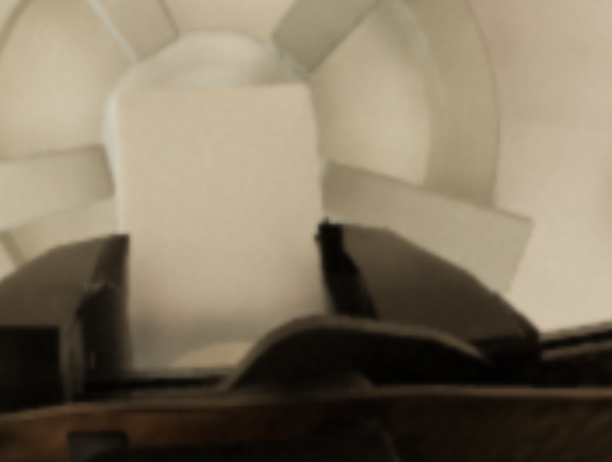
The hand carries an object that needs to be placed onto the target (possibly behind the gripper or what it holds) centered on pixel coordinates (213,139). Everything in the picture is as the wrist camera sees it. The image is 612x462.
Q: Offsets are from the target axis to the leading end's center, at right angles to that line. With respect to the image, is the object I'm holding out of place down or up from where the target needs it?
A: down
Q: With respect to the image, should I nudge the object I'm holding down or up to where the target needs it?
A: up
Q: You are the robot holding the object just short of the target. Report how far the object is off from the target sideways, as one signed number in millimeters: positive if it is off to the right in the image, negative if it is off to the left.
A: -1.3 mm
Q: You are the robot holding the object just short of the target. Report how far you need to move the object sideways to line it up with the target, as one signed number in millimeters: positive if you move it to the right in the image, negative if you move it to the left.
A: +1.3 mm
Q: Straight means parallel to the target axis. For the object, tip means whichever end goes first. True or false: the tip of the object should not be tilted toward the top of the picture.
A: True
